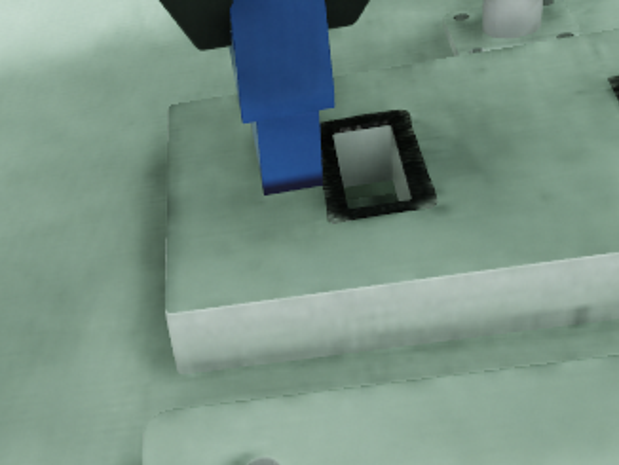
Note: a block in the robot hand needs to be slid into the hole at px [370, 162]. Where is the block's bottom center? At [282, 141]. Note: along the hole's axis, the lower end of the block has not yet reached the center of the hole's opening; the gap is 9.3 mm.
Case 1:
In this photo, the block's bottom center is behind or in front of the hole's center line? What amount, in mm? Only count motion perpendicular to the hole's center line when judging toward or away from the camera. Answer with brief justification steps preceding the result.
Bottom at [282, 141], hole at [370, 162]
Gap along the axis ≈ 9.3 mm
Pushed straight in, it lands at [290, 212]
Its miss has a component of 40.1 px toward the viewer
Scale that way ≈ 4.4 px/mm
Offset = 40.1 / 4.4 = 9.1 mm
So: 9.1 mm in front

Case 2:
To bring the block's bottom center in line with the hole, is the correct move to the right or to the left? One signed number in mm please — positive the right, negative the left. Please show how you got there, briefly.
Bottom at [282, 141], hole at [370, 162]
Gap along the axis ≈ 9.3 mm
Pushed straight in, it lands at [290, 212]
Its miss has a component of 83.6 px to the left
Scale that way ≈ 8.62 px/mm
Offset = 83.6 / 8.62 = 9.7 mm
So: 9.7

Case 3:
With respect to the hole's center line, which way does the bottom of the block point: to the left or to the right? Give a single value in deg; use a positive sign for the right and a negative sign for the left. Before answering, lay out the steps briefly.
Bottom at [282, 141]
10 mm back along its center line: [275, 60]
If it were straight, that would be at [273, 56]
The difference has a component of 2.2 px to the right
At about 9.65 px/mm, that's 2.2 / 9.65 = 0.2 mm
Its top leans asin(0.2 / 10) = 1° that way, so its bottom points to the left
So: -1

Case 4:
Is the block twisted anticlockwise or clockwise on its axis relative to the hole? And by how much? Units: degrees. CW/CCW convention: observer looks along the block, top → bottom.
3° anticlockwise

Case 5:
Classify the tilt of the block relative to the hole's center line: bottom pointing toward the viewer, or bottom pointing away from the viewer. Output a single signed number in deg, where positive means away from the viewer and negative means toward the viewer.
6

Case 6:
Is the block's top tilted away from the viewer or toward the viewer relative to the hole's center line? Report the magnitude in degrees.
6° toward

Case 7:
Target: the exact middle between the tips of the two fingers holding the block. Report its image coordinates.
[262, 19]

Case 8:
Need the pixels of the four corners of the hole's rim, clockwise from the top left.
[330, 129], [391, 119], [414, 199], [347, 209]
